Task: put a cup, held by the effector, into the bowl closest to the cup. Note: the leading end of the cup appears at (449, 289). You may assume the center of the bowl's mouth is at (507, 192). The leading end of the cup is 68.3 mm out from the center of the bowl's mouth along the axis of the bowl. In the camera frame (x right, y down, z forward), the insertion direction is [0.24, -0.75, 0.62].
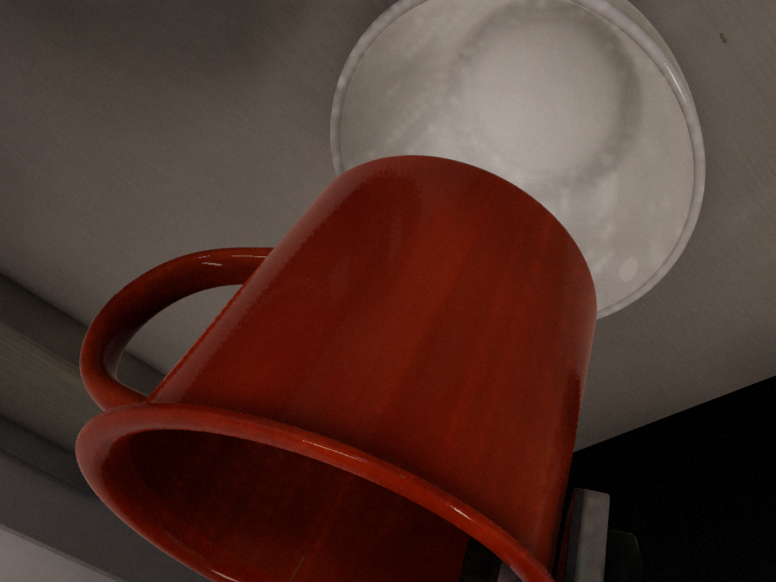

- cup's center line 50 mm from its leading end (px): (381, 441)
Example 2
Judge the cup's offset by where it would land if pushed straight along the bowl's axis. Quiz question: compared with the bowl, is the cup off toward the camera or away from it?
Toward it
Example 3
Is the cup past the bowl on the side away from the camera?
No
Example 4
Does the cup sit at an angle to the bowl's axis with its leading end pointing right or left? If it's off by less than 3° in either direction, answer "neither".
neither
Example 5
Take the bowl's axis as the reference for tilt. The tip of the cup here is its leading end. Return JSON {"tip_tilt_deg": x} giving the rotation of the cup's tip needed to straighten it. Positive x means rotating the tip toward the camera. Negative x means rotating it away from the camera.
{"tip_tilt_deg": -1.7}
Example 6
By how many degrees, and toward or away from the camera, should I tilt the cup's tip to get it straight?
1.7 degrees, away from the camera.
